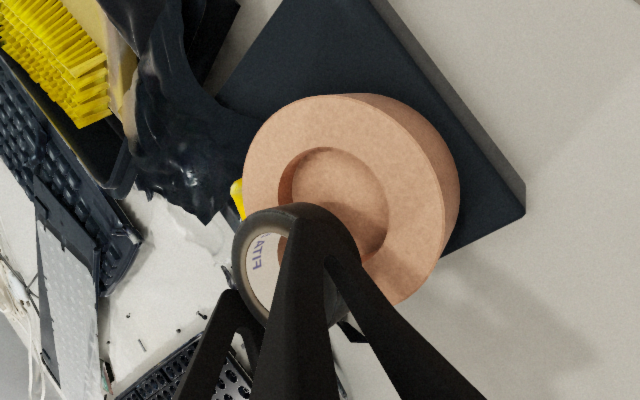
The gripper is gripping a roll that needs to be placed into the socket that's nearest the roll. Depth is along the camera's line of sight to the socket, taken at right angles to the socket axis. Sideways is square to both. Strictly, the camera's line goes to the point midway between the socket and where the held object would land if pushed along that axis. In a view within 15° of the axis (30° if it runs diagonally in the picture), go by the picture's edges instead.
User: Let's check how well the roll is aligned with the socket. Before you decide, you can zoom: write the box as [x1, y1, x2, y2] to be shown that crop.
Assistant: [200, 100, 500, 400]
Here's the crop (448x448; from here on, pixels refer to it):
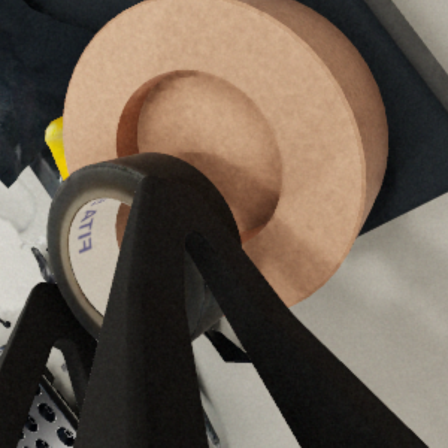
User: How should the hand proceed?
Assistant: Tilt the roll's tail end 8° toward the bottom of the picture, pivoting on its leading end. Move the roll 12 mm toward the top of the picture and 16 mm to the near side. Then guide it straight in.
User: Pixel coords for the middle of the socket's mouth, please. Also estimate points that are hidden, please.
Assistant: (190, 168)
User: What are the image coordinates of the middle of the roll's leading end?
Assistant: (159, 247)
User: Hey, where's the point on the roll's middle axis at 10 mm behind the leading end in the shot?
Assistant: (135, 260)
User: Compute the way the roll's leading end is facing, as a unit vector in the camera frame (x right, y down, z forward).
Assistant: [0.57, -0.17, 0.81]
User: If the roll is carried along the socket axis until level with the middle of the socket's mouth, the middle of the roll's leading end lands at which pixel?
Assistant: (178, 231)
